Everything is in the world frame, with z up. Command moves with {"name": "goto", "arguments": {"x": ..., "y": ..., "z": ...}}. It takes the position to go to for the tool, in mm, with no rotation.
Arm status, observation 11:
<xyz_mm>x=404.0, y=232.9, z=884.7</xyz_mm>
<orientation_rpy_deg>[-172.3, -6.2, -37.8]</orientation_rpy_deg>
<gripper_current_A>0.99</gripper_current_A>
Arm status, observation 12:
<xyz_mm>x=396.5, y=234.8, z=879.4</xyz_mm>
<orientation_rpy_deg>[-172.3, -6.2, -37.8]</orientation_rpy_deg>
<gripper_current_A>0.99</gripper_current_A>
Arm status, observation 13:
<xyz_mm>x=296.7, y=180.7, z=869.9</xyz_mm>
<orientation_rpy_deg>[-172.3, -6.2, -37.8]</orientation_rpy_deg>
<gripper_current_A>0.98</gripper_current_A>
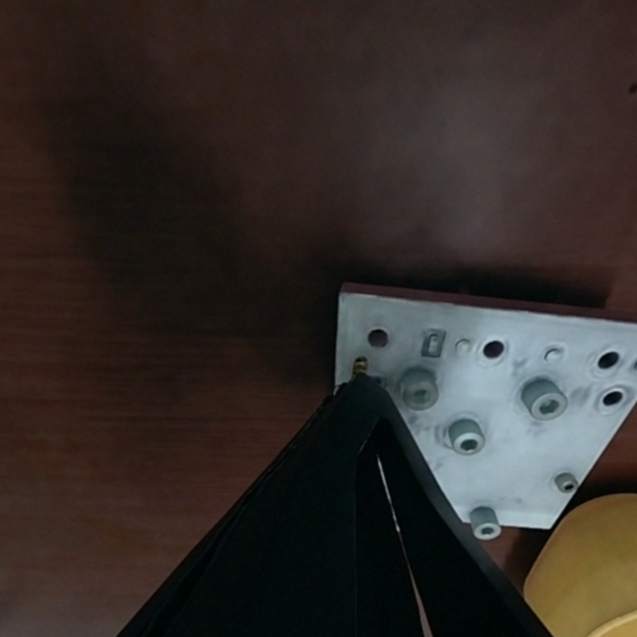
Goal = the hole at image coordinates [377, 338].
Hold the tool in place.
{"name": "goto", "arguments": {"x": 296.7, "y": 180.7, "z": 869.9}}
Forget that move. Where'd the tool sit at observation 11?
x=404.0, y=232.9, z=884.7
